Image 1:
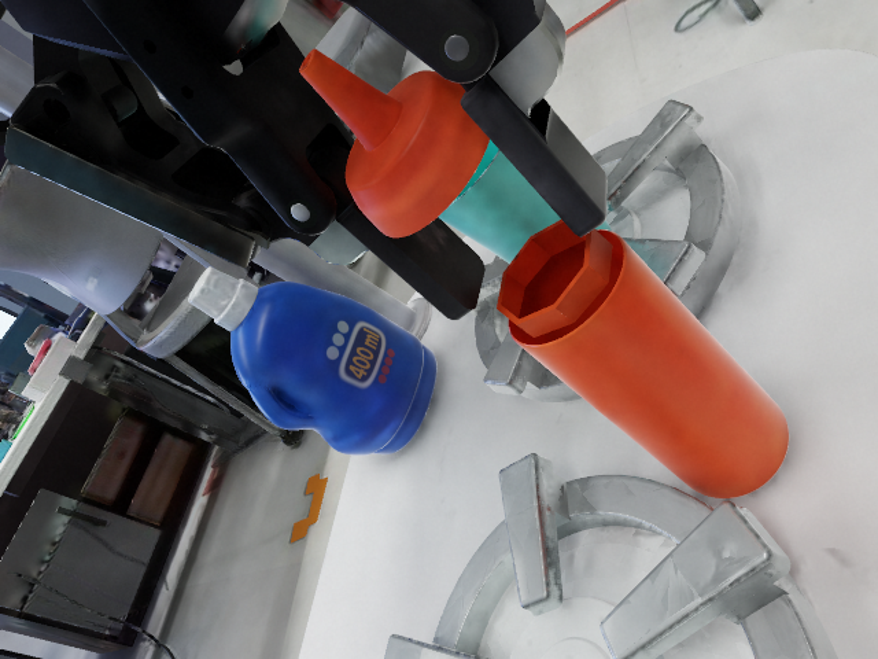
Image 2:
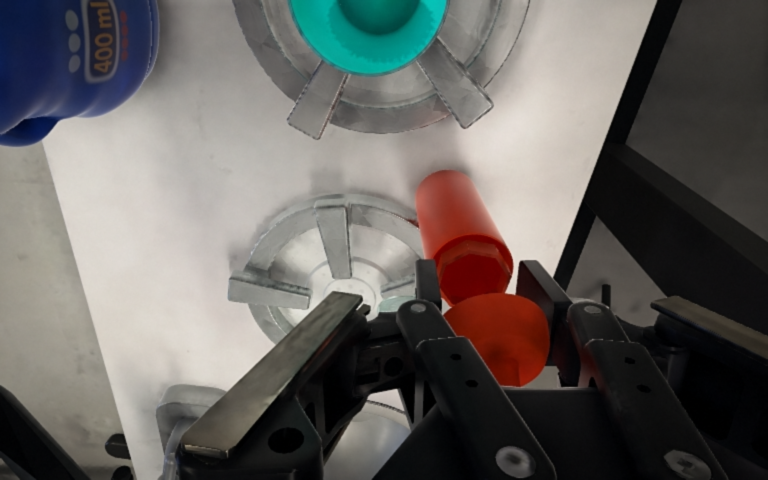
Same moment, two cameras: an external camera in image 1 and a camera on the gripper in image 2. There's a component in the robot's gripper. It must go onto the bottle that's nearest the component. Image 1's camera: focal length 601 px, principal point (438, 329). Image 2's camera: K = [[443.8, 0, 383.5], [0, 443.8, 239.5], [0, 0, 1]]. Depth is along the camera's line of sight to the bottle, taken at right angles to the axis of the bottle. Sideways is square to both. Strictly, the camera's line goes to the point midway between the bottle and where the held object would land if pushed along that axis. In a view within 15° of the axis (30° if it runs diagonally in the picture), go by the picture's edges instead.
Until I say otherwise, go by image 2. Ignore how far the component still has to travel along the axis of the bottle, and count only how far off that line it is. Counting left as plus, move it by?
1.4 mm
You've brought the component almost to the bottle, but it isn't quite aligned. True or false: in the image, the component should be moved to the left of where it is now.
True
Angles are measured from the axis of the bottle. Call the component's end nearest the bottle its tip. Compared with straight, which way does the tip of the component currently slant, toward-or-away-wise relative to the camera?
Toward the camera
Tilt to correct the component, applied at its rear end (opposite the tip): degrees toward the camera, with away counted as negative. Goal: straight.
8°
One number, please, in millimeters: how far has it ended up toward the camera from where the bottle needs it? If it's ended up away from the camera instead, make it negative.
+5.0 mm
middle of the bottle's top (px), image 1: (541, 269)
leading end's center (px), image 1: (432, 165)
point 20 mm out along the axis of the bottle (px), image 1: (481, 220)
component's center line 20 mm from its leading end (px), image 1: (356, 108)
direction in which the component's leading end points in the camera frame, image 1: [0.73, 0.40, 0.56]
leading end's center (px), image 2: (489, 332)
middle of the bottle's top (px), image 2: (473, 282)
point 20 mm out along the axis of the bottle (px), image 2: (480, 315)
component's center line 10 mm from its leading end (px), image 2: (495, 358)
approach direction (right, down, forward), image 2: [0.04, -0.50, 0.86]
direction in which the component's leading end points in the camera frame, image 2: [0.01, -0.61, 0.79]
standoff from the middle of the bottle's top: 34.6 mm
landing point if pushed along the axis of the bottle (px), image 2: (474, 271)
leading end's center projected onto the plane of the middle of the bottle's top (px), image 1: (540, 254)
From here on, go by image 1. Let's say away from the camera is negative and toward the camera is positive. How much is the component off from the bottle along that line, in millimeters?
-4.6 mm
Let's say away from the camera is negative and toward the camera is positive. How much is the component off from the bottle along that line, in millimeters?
-4.6 mm
